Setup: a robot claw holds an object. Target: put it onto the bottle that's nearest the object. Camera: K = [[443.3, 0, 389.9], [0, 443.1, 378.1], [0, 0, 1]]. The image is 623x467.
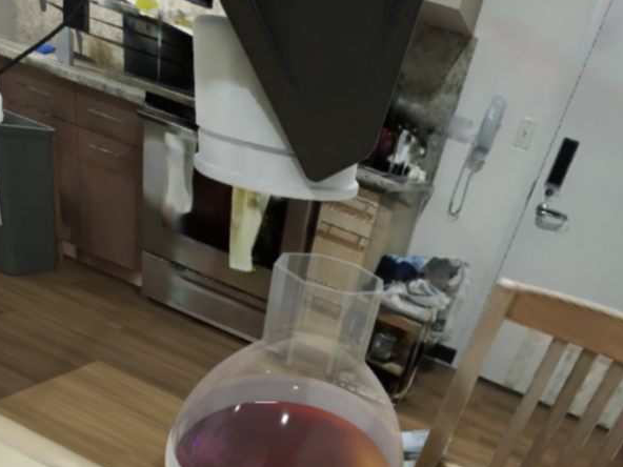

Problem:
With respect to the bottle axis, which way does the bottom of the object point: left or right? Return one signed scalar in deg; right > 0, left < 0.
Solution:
5
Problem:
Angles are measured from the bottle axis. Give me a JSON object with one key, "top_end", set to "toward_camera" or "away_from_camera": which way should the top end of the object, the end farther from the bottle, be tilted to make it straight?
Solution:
{"top_end": "away_from_camera"}
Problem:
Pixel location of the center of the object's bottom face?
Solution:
[279, 179]
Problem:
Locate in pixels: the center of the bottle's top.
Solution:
[332, 272]
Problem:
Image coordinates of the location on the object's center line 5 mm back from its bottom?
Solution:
[281, 152]
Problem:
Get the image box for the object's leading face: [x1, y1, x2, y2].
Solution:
[194, 160, 357, 201]
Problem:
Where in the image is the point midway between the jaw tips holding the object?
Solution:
[329, 150]
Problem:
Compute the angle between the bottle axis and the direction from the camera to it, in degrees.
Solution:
73
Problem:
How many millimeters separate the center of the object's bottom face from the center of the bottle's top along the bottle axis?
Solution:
16.0 mm
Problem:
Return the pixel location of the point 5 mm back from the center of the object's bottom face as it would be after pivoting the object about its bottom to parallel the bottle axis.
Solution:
[283, 152]
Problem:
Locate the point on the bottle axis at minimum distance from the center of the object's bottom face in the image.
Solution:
[349, 199]
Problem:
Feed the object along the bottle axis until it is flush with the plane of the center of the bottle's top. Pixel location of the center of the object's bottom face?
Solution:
[267, 255]
